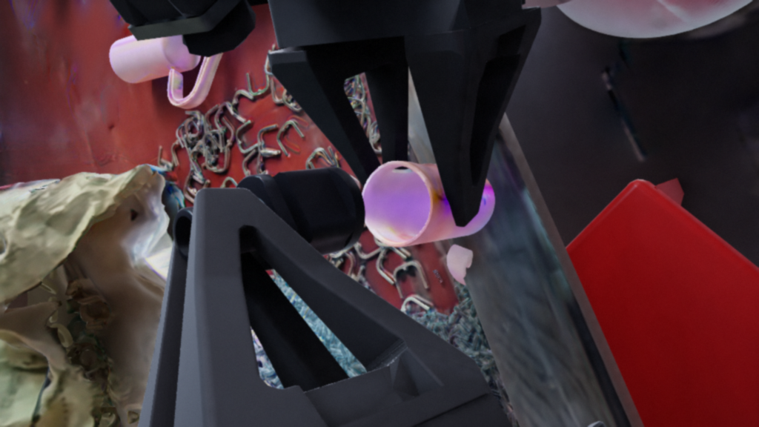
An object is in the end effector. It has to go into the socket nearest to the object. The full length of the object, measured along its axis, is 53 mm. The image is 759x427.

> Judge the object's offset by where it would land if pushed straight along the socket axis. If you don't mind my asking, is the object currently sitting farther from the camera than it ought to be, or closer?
farther

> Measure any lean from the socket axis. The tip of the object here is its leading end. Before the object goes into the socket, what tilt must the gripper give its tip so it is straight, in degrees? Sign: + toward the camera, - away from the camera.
-9°

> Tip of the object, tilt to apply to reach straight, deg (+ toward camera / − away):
-9°

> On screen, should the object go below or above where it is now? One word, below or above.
above

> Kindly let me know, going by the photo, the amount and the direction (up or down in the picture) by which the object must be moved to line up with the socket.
Up, 0.6 mm

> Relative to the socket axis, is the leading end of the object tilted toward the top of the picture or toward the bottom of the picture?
Up

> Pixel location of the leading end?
x=336, y=208

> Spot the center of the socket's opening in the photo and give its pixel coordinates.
x=395, y=204

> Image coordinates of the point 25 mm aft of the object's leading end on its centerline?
x=274, y=220

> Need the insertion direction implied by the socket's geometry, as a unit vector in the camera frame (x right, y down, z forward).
[0.54, -0.04, 0.84]

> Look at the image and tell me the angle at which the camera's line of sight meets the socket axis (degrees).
31

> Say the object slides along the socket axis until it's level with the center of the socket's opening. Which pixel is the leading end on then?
x=382, y=206

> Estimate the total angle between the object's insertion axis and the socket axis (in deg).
10
